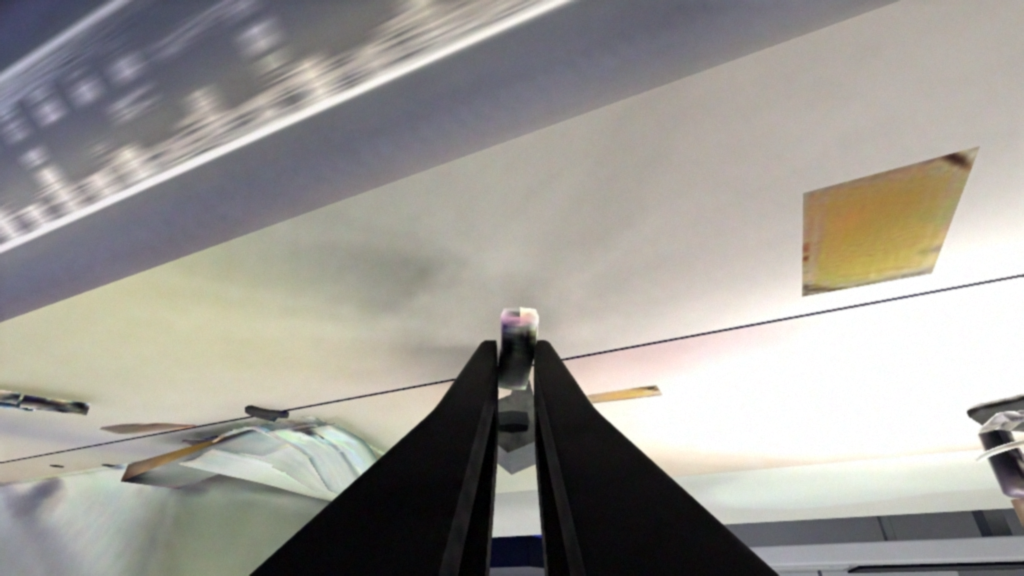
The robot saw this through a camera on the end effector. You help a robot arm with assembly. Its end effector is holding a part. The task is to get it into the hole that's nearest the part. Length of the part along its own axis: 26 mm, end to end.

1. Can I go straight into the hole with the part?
No. Tilt the part's tail end 6.0° to the left and 8.0° nearer to the camera, pivoting on its leading end. Shift the part 1 mm to the left and 7 mm nearer to the camera. Then slide it straight in.
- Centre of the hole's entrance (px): [512, 421]
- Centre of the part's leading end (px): [512, 381]
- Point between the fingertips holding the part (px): [515, 361]
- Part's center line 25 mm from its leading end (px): [519, 319]
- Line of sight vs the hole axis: 16.5°
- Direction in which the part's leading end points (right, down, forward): [-0.06, 0.63, 0.77]
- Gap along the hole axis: 9 mm
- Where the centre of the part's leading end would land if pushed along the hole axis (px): [513, 394]
